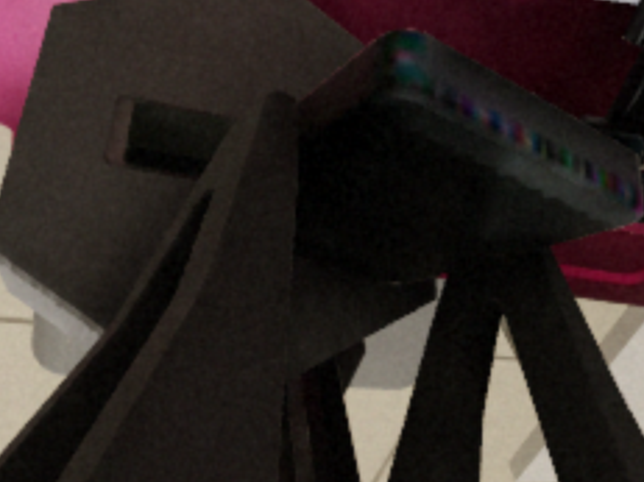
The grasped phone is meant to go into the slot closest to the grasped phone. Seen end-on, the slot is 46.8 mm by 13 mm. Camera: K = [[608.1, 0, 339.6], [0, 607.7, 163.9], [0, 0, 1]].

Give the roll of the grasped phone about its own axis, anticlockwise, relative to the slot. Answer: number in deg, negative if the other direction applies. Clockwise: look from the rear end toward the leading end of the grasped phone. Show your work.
Across its leading end, its midline runs from (304, 259) to (311, 214)
Matched to the slot, that would run from (306, 260) to (309, 213)
So it's rolled about 6° clockwise
So: -6

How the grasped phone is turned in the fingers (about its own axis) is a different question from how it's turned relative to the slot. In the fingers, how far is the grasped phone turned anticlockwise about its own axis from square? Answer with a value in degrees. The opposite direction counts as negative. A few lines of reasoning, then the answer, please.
Across its leading end, its midline runs from (304, 259) to (311, 214)
Square in the fingers, that would run from (303, 259) to (311, 214)
So it's rolled about 2° anticlockwise
So: 2

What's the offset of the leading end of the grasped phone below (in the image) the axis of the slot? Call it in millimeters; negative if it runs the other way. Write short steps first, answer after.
Leading end at (307, 236), slot at (251, 154)
Gap along the axis ≈ 5.2 mm
Pushed straight in, it lands at (298, 244)
Its miss has a component of 82.2 px toward the bottom of the picture
Scale that way ≈ 4.8 px/mm
Offset = 82.2 / 4.8 = 17.1 mm
So: 17.1

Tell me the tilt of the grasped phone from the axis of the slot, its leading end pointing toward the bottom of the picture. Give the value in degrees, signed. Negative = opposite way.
-1

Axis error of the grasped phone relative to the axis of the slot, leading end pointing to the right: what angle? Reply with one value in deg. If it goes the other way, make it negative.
-11

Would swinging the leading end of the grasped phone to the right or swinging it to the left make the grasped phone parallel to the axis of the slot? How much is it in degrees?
right, 11 deg
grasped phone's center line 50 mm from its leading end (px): (513, 141)
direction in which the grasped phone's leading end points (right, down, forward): [-0.54, 0.32, 0.78]
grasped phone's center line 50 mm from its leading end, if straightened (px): (448, 117)
